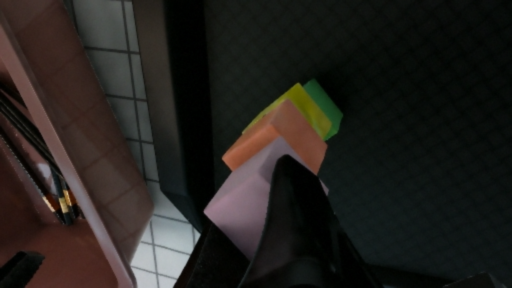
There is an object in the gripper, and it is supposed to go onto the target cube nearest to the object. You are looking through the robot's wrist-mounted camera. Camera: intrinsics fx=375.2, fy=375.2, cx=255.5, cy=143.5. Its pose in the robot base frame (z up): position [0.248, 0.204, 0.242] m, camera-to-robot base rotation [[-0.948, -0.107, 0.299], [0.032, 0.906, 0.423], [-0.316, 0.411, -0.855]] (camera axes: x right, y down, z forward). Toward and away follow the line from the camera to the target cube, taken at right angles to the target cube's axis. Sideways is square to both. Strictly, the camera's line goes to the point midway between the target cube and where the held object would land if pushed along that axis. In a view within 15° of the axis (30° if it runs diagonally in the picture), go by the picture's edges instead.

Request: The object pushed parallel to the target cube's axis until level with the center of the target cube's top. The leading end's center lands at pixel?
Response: (280,178)

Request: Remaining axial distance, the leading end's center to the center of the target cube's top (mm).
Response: 2.6 mm

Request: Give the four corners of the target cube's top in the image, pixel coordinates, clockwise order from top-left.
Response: (219,158), (269,120), (317,177), (265,210)

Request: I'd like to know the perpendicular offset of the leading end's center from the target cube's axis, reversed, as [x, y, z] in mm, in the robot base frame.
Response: [6.4, -4.5, 0.0]

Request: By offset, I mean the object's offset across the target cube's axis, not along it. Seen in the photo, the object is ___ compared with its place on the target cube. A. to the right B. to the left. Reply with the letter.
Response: A

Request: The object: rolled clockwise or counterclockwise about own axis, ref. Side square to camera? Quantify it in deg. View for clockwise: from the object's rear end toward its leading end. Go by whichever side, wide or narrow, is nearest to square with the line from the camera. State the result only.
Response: clockwise, 25°

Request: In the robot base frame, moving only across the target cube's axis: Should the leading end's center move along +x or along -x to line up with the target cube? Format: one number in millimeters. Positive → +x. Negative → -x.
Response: 6.4

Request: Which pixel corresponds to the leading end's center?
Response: (278,180)

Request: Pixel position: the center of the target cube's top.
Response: (267,168)

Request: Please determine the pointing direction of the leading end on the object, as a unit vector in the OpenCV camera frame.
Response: [0.30, -0.42, 0.86]

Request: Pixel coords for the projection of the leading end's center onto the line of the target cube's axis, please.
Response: (265,170)

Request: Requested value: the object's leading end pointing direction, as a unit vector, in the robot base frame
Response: [0.01, -0.01, -1.00]

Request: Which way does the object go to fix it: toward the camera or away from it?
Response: Toward the camera, 1.2 mm.

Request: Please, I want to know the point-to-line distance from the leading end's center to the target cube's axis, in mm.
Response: 7.8 mm
